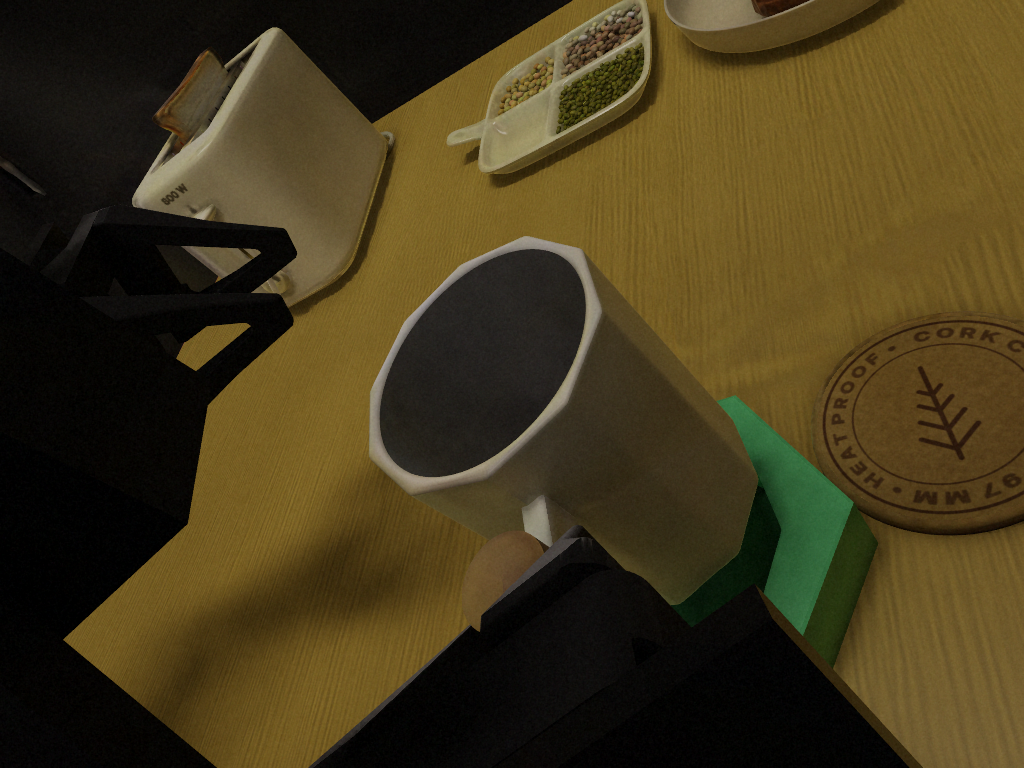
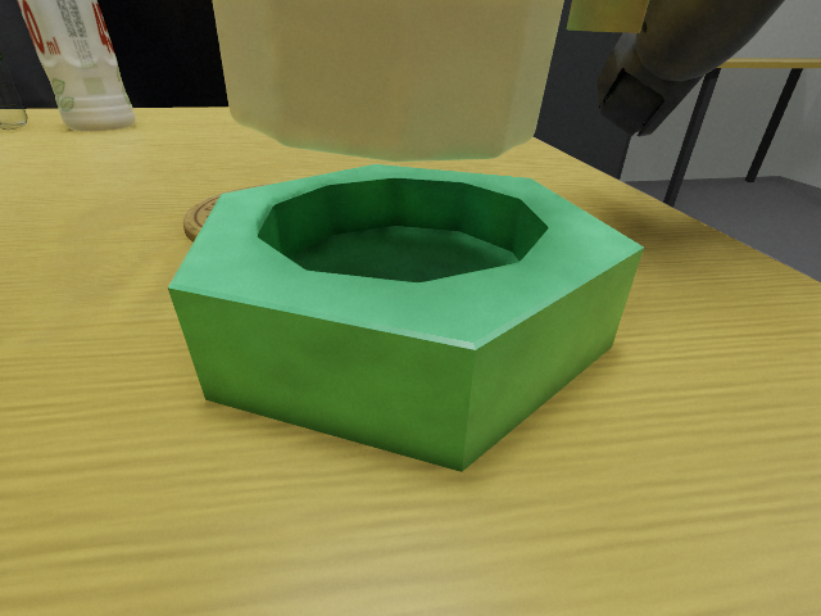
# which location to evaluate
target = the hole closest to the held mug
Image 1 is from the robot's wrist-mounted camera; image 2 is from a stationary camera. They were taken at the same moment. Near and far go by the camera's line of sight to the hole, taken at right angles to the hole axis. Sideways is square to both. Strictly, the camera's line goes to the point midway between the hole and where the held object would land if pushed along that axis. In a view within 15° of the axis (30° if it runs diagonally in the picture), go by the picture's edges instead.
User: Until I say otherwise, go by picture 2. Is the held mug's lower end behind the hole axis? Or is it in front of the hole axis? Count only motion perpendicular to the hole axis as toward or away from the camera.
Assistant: Behind
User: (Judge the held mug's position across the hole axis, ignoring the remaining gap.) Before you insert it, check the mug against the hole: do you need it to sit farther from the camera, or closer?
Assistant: Closer
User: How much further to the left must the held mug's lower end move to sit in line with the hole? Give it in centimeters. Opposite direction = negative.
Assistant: -0.49
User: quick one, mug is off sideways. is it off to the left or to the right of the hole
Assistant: to the left
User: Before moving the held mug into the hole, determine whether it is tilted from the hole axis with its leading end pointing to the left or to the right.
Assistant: Left
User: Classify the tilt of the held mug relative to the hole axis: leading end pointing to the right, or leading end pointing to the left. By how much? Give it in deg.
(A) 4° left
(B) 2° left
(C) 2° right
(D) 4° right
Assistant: A
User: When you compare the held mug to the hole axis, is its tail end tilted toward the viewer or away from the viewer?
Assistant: Toward
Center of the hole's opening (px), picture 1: (666, 542)
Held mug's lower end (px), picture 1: (650, 500)
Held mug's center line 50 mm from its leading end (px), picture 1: (577, 441)
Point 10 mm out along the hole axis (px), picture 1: (655, 531)
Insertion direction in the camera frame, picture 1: [0.56, 0.55, 0.62]
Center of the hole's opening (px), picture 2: (403, 215)
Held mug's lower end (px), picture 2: (386, 127)
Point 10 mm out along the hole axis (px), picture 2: (403, 183)
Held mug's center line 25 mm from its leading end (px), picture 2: (390, 24)
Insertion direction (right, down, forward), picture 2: [-0.01, 0.85, 0.53]
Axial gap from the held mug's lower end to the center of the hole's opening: 2.53 cm
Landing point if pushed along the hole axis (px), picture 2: (387, 210)
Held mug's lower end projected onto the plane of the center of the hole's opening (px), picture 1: (678, 529)
